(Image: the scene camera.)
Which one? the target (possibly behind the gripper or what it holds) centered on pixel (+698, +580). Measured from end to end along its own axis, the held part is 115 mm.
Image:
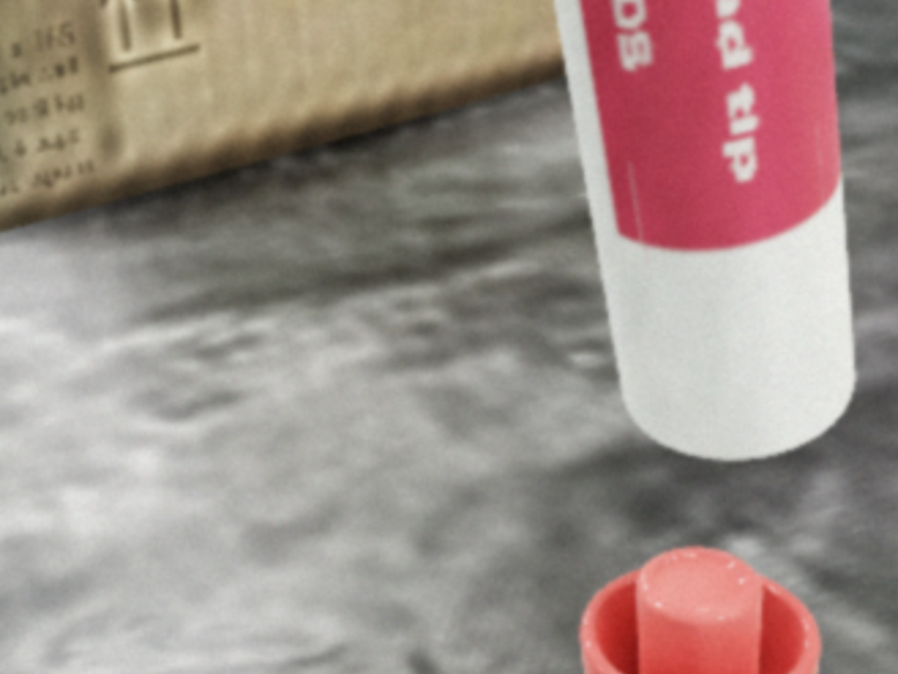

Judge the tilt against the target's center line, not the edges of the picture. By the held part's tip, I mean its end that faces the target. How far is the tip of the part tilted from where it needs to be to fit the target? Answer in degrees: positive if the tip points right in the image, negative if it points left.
+5.8°
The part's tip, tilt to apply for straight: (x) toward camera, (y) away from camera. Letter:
x
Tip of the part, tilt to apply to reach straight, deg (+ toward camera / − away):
10.6°
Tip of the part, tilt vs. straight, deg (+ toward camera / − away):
-10.6°
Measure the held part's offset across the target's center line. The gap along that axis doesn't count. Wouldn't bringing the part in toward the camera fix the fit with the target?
Yes
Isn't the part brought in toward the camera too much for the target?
No
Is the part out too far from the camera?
Yes
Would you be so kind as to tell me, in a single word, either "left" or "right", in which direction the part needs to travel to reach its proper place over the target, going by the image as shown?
left
